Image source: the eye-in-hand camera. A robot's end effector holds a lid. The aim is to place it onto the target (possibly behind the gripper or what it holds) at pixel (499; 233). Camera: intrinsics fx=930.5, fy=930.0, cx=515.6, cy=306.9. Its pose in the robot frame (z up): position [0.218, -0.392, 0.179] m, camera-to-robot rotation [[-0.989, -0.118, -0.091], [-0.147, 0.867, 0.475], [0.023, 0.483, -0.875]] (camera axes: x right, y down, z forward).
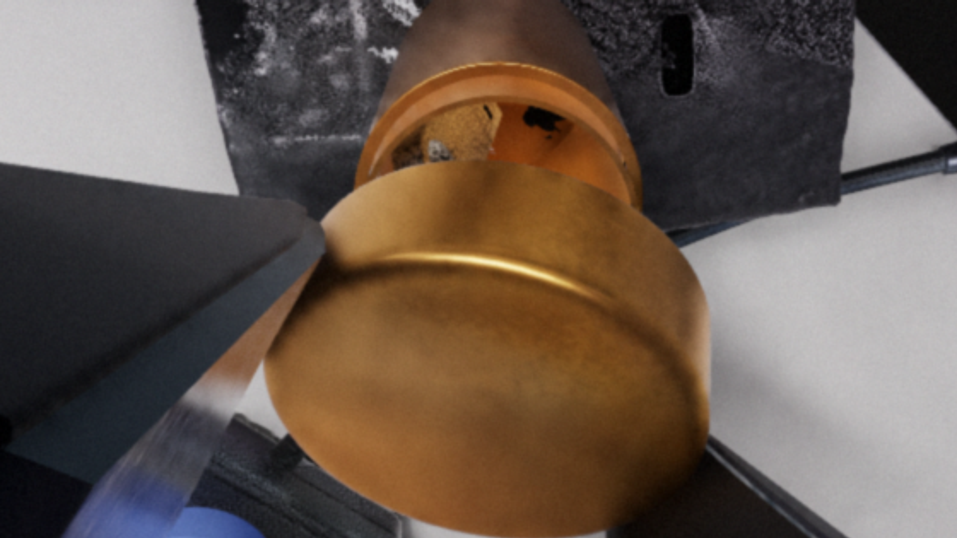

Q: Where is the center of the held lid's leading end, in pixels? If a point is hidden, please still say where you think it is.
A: (502, 325)
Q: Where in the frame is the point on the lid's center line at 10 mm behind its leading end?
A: (479, 422)
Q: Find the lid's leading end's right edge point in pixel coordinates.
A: (709, 348)
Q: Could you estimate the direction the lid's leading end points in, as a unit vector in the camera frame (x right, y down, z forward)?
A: [0.16, -0.71, 0.69]
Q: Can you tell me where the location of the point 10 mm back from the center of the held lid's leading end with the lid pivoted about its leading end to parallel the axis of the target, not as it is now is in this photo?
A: (503, 394)
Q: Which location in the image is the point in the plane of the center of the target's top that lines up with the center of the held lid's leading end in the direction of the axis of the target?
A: (499, 200)
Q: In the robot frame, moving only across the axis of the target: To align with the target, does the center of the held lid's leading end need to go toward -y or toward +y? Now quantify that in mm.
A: 4 mm +y
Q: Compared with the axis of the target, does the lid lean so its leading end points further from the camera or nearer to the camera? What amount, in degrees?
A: 17° nearer
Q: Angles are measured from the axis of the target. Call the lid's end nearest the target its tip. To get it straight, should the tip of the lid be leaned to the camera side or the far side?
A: Lean it 17° to the far side.
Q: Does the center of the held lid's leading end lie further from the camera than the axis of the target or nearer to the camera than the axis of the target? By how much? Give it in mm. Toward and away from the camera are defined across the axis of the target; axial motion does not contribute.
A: 4 mm nearer
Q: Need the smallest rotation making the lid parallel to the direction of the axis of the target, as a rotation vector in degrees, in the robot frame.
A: [18, -8, 0]
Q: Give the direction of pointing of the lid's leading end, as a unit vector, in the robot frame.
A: [-0.14, -0.31, -0.94]
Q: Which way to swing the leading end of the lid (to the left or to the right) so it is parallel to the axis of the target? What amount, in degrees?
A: 10° left
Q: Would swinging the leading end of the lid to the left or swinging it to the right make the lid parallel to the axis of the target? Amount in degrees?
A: 10° left
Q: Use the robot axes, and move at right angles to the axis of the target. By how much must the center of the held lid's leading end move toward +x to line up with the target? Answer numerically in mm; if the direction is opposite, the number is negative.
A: -1
